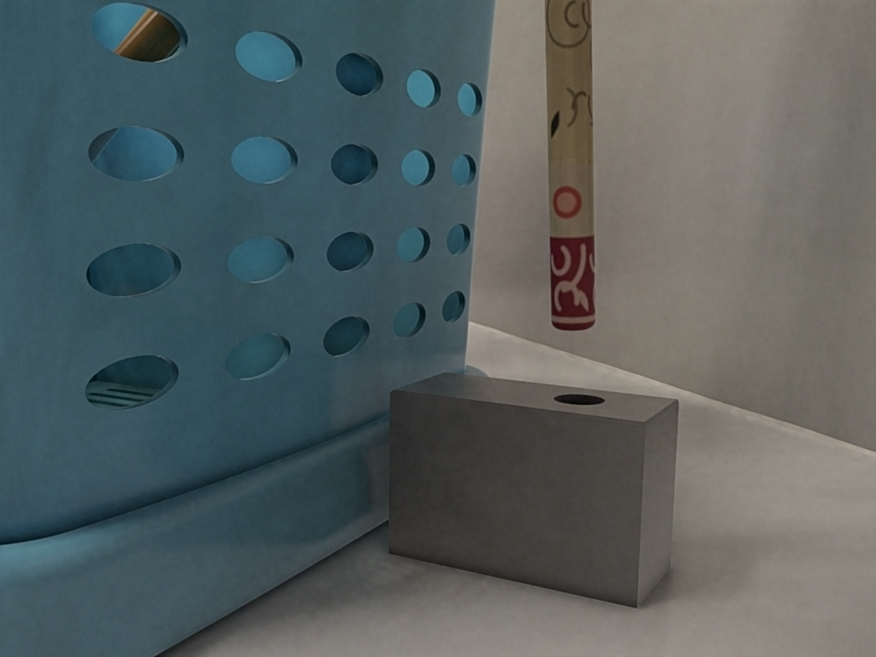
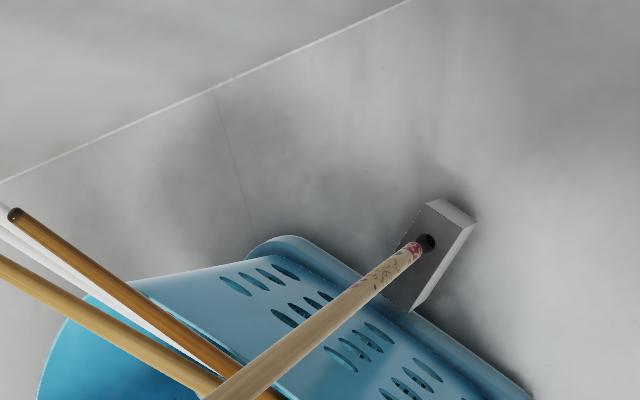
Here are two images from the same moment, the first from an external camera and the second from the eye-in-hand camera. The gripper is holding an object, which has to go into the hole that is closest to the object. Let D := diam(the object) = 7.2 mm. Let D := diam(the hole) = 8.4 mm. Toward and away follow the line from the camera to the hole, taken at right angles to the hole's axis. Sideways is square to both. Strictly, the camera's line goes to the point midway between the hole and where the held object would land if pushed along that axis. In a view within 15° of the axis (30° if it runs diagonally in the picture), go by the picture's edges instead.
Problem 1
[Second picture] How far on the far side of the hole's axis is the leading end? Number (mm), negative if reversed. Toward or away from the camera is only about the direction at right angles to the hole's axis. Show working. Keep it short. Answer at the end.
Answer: The second picture: leading end at [414, 249], hole at [425, 243]
The first picture: leading end at [573, 328], hole at [579, 399]
Let g be the gap along the axis, d the offset away from the second picture's camera, and s the offset downward in the second picture
s ≈ 0.4 mm
In the second picture it looks 5.2 mm out along the axis: 0.31 g + 0.95 d = 5.2
In the first picture it looks 11.8 mm out along the axis: 0.98 g + 0.16 d - 0.14 s = 11.8
Solving: g = 11.8 mm, d = 1.6 mm
So: 1.6
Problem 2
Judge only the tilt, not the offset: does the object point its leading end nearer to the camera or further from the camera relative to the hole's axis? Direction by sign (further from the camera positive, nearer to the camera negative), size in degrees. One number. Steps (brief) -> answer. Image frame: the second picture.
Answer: If it were straight, the object would be seen about 19° from end-on
It's seen about 19° from end-on
Its back end leans 19 - 19 = 0°
So: 0
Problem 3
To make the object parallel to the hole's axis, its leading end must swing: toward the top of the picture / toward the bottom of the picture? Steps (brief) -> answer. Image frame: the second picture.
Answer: Leading end at [414, 249]
50 mm back along its center line: [377, 279]
If it were straight, that would be at [372, 270]
The difference has a component of 10.2 px toward the bottom of the picture
At about 2.9 px/mm, that's 10.2 / 2.9 = 3.5 mm
Its back end leans asin(3.5 / 50) = 4° that way, so its leading end points toward the top of the picture
So: down
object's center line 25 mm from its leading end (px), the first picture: [571, 177]
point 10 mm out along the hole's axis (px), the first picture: [581, 340]
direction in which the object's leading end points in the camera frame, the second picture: [0.38, -0.14, 0.92]
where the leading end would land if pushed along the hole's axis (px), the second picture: [422, 245]
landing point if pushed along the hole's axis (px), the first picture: [571, 397]
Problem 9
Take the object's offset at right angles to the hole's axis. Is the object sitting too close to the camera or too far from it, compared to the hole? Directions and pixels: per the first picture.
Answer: Too far
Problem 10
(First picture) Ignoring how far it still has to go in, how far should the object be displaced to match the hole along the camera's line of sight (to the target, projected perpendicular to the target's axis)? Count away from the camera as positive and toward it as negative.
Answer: -1.0 mm
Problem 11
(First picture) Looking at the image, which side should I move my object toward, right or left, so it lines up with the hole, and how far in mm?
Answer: Right, 1.4 mm
